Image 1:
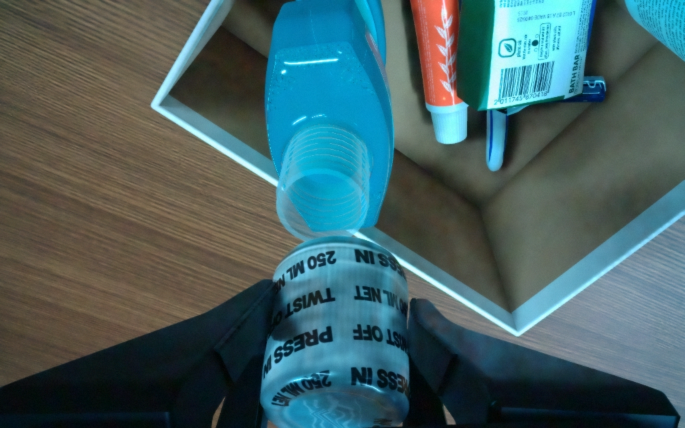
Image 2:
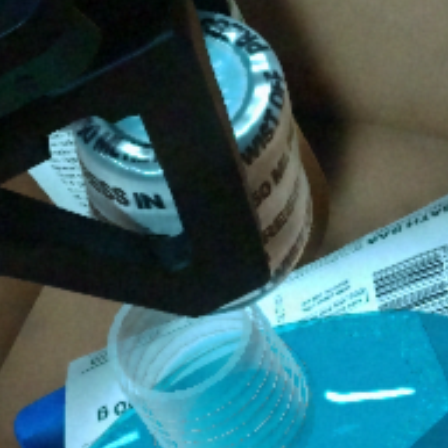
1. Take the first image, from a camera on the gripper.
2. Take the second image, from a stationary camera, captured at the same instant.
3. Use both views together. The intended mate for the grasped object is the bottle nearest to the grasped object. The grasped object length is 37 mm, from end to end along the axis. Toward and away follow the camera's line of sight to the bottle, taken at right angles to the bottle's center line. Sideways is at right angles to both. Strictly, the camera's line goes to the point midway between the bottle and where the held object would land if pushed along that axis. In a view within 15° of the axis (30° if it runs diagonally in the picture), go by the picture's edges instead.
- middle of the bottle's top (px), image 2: (179, 333)
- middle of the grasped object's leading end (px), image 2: (206, 236)
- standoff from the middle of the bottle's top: 13.6 mm
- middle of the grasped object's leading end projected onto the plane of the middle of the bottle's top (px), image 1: (342, 241)
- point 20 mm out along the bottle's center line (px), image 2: (131, 265)
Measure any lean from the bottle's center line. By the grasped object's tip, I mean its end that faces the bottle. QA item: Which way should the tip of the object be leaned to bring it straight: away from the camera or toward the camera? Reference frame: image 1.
The tip should be leaned 13° away from the camera.
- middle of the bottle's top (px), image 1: (321, 208)
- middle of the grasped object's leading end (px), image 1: (340, 273)
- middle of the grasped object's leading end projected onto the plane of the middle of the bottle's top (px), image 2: (237, 282)
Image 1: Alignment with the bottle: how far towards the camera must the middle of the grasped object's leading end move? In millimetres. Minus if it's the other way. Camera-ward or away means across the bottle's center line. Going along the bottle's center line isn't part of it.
10.1
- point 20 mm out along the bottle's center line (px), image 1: (316, 256)
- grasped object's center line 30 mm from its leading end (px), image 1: (335, 386)
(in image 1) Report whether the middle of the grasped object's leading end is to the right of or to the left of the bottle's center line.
right
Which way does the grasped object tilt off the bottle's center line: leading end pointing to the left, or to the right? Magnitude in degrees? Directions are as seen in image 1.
left, 1 degree
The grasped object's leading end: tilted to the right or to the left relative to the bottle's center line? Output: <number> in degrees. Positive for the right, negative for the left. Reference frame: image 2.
-13
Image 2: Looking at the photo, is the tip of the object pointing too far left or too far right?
It's pointing too far left.
